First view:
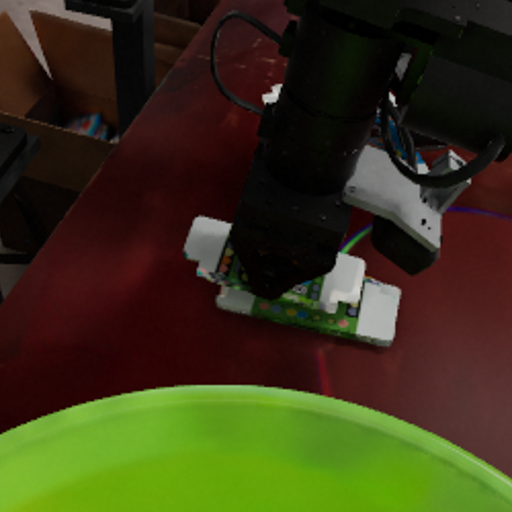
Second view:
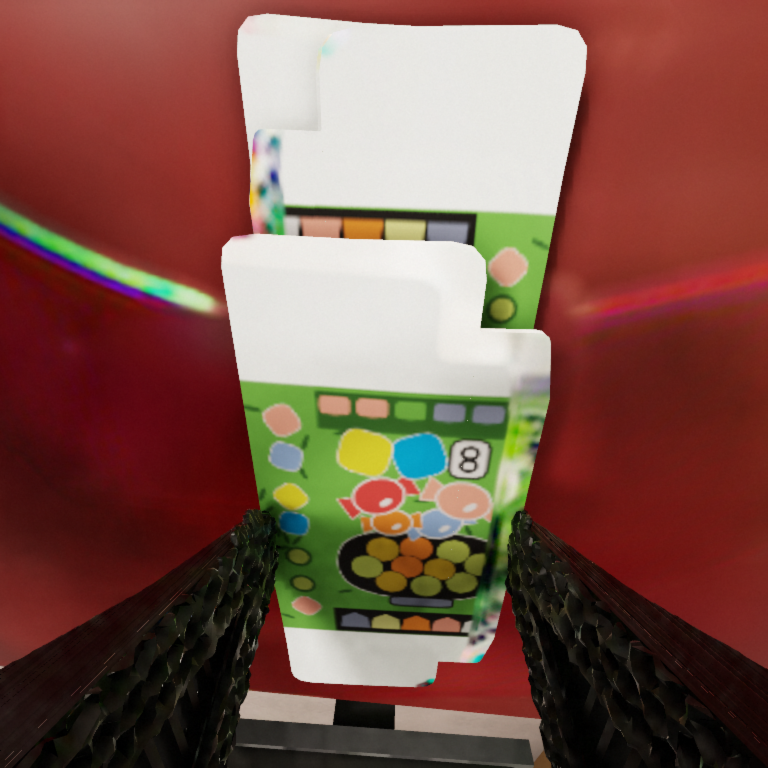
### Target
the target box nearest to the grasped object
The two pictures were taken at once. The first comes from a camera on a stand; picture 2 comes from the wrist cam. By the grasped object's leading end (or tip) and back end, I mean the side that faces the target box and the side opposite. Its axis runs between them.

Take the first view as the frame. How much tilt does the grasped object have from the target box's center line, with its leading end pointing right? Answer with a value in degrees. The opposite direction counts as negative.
-4
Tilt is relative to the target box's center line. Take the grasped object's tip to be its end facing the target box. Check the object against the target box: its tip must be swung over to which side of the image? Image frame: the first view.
Right
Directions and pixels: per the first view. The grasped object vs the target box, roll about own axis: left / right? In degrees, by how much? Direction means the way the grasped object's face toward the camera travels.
right, 1°
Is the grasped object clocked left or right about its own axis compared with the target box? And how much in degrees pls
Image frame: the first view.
right, 1°
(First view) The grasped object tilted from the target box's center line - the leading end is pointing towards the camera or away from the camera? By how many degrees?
away, 1°
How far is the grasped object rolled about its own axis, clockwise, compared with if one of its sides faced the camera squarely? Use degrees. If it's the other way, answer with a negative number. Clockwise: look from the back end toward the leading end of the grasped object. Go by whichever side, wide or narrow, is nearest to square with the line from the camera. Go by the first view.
0
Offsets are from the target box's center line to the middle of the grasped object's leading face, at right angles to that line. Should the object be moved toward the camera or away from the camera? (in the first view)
toward the camera
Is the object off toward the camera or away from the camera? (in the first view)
away from the camera
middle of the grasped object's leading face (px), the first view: [273, 266]
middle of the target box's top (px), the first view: [309, 292]
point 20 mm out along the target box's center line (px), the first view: [313, 274]
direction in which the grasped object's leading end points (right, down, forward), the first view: [-0.17, 0.62, 0.76]
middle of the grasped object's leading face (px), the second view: [389, 526]
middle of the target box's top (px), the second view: [395, 381]
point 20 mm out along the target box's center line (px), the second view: [392, 431]
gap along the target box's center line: 19 mm
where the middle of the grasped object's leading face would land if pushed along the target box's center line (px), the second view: [391, 472]
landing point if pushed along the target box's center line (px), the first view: [270, 283]
